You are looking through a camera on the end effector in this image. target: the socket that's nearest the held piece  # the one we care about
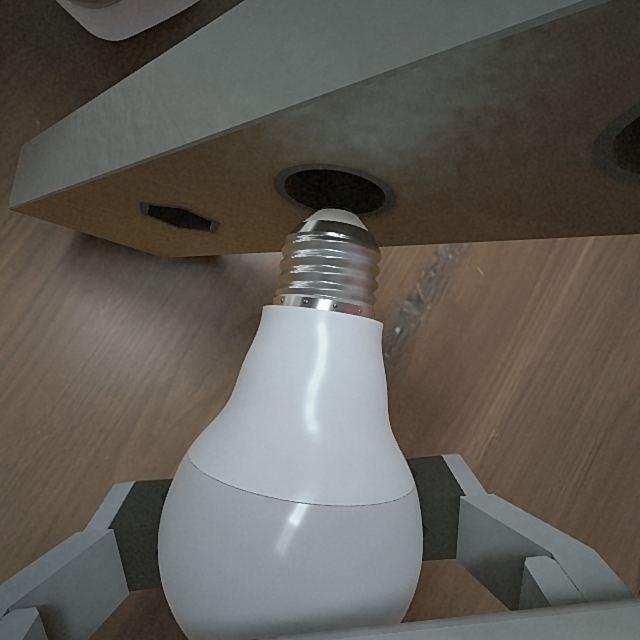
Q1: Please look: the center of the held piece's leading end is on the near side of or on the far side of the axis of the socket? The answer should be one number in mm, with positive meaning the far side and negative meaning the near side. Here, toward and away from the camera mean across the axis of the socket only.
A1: -4.0
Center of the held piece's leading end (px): [338, 209]
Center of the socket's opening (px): [334, 194]
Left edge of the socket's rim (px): [283, 186]
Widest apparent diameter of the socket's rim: 103 px
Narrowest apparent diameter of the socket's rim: 43 px
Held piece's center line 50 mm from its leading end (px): [309, 406]
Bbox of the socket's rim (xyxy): [283, 169, 385, 214]
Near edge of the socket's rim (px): [337, 170]
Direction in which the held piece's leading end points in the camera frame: [0.14, -0.99, 0.08]
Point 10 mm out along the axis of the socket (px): [328, 230]
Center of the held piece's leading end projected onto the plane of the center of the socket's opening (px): [341, 189]
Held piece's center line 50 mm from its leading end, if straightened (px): [308, 405]
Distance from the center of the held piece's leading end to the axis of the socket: 4.3 mm
